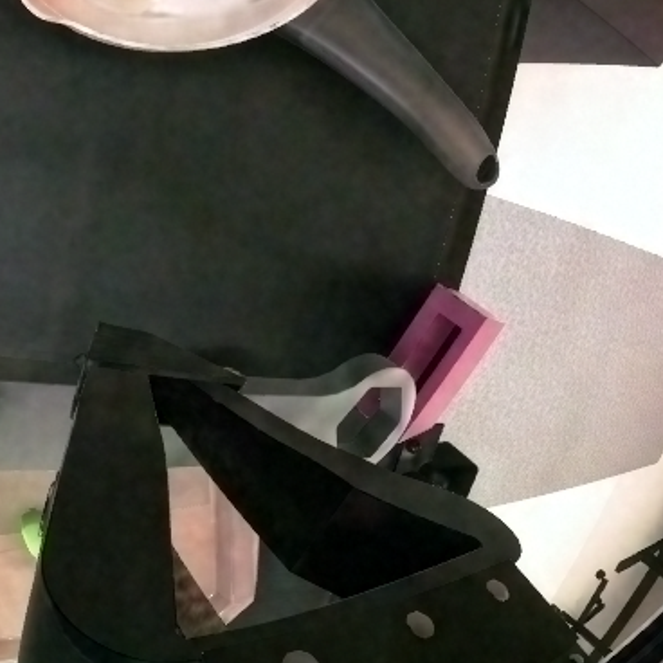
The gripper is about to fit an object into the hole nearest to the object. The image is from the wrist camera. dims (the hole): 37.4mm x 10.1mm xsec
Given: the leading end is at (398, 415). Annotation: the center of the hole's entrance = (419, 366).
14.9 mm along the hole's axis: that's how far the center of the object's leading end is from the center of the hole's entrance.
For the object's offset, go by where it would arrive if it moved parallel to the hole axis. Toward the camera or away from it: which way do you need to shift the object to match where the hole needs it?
Toward
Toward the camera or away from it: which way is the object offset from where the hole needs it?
Away
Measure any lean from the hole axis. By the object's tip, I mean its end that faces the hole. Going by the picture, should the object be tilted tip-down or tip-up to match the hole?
tip-up
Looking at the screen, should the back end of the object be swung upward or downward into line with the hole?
downward
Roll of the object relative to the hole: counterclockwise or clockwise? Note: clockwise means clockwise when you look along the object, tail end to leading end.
counterclockwise
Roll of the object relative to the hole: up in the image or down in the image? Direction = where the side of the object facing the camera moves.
up
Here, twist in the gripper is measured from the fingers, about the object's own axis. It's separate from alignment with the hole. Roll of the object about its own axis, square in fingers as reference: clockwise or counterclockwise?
counterclockwise
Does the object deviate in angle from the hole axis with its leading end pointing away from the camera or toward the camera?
toward
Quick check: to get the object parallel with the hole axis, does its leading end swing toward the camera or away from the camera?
away
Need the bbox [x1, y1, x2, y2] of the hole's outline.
[378, 311, 462, 418]
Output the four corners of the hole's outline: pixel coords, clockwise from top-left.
(438, 311), (462, 329), (400, 418), (378, 400)
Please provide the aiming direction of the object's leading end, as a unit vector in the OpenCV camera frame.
[0.71, 0.13, 0.69]
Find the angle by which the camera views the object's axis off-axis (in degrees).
37 deg
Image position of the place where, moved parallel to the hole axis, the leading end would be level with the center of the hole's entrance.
(412, 410)
